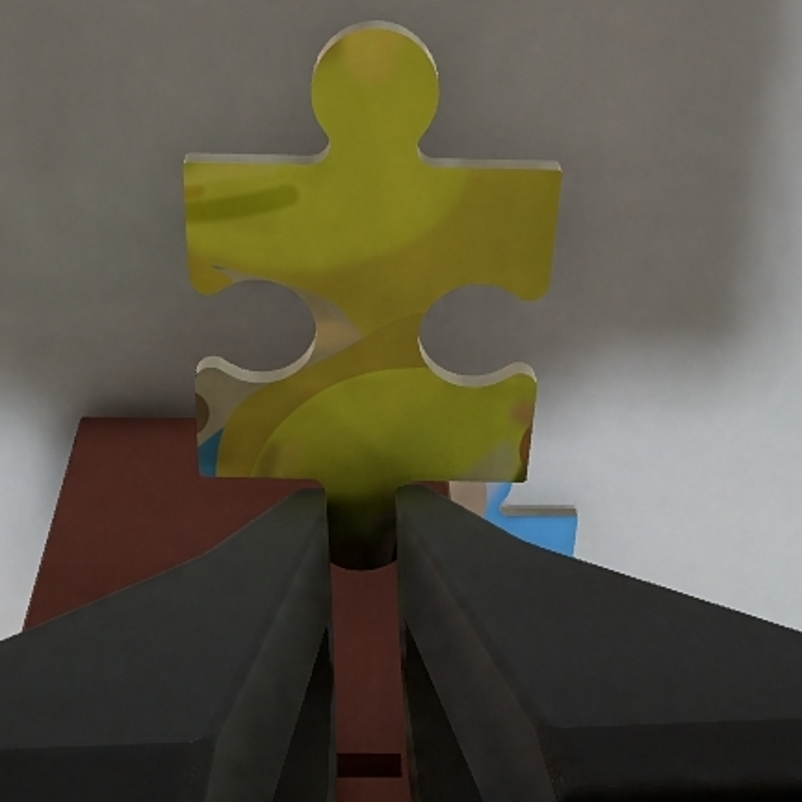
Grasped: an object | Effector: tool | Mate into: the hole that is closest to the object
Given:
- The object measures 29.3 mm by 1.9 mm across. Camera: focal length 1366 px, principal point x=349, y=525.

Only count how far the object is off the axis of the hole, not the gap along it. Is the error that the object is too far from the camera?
Yes
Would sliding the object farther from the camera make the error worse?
Yes
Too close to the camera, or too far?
Too far.
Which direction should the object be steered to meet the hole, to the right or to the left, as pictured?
It should be steered to the left.
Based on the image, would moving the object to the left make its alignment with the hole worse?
No
